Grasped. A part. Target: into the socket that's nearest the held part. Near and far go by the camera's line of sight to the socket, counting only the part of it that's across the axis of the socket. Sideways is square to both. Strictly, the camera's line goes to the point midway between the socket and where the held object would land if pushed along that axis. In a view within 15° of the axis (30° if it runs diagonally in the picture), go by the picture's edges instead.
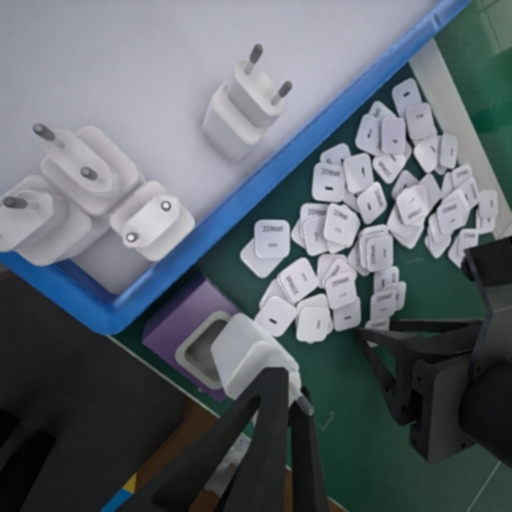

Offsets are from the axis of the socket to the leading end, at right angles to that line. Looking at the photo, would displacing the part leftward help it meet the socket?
Yes
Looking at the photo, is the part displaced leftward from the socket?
No
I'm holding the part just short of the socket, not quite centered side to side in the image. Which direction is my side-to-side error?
Rightward.
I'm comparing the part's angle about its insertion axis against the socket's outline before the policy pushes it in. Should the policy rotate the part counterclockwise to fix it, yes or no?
No.
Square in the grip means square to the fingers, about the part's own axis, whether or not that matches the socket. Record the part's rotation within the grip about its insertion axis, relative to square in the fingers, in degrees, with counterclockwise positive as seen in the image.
+7°
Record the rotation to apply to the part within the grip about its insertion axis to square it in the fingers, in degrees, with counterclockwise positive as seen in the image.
-7°
